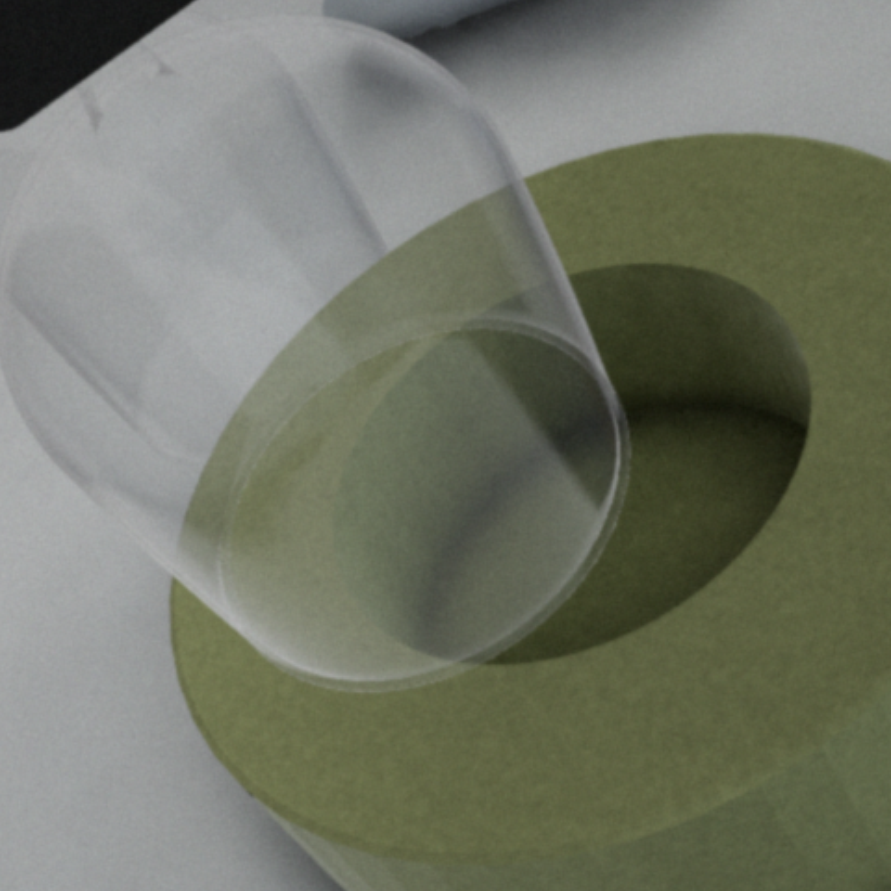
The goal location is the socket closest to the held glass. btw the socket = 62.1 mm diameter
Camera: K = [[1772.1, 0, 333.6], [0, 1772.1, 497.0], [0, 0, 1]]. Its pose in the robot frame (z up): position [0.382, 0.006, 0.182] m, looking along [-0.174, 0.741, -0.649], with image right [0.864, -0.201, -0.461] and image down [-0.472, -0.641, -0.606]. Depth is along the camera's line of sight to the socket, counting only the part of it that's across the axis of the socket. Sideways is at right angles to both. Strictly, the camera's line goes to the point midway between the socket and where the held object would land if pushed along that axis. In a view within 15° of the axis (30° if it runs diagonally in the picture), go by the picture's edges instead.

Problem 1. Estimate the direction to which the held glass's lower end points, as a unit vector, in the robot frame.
[-0.01, 0.10, -1.00]

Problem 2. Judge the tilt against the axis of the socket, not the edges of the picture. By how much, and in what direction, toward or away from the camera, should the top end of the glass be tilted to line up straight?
5.7° away from the camera

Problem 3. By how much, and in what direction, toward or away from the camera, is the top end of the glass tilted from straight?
5.7° toward the camera

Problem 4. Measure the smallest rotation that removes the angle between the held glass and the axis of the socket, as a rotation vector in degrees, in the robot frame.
[-6, -1, 0]

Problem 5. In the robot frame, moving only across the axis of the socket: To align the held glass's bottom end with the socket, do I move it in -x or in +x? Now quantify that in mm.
+x, 17 mm

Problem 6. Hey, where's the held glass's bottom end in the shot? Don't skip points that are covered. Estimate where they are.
x=418, y=498

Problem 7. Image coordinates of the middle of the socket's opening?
x=558, y=450

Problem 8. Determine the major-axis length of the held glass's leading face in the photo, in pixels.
444 px

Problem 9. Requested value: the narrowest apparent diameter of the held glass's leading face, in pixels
328 px

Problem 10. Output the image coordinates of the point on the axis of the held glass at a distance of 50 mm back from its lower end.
x=224, y=227

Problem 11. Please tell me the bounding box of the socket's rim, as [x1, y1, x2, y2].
[332, 263, 810, 663]

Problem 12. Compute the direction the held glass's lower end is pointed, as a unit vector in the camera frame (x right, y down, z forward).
[0.43, 0.55, 0.72]

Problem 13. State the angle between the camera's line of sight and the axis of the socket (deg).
46.8°

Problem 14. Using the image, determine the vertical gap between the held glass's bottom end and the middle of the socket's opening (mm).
5 mm

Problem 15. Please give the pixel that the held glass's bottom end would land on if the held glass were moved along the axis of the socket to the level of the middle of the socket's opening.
x=436, y=524
